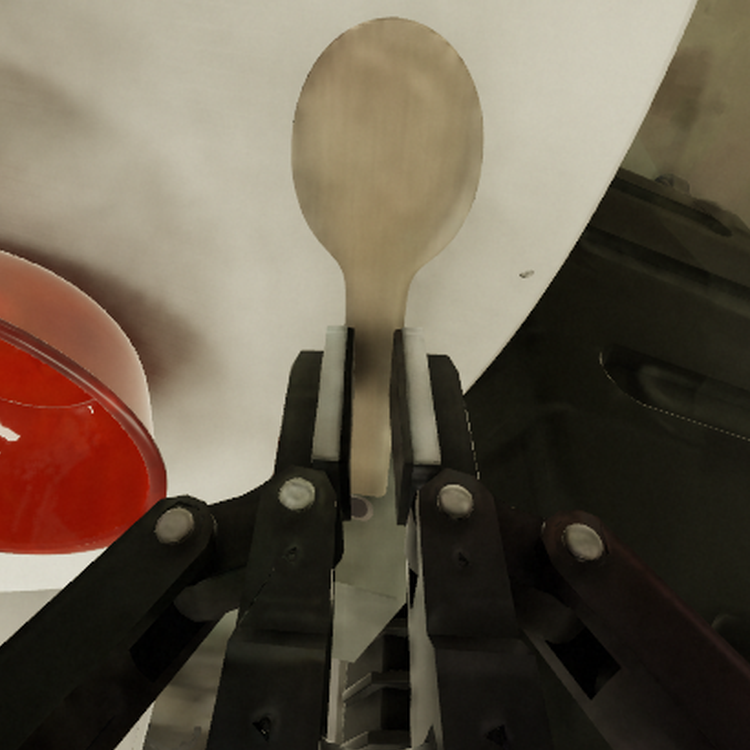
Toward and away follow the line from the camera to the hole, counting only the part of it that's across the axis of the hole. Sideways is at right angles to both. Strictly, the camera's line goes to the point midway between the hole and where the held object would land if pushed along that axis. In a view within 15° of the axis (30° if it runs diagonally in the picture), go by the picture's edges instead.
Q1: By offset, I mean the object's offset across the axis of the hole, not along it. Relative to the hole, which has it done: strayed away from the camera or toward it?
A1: away

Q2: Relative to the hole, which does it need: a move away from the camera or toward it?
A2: toward

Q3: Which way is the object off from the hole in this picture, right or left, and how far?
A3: Right, 3 mm

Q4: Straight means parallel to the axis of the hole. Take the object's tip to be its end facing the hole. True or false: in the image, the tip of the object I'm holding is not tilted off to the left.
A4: True

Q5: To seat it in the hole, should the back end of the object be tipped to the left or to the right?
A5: right

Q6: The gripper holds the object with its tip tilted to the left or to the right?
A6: The tip is tilted to the right.
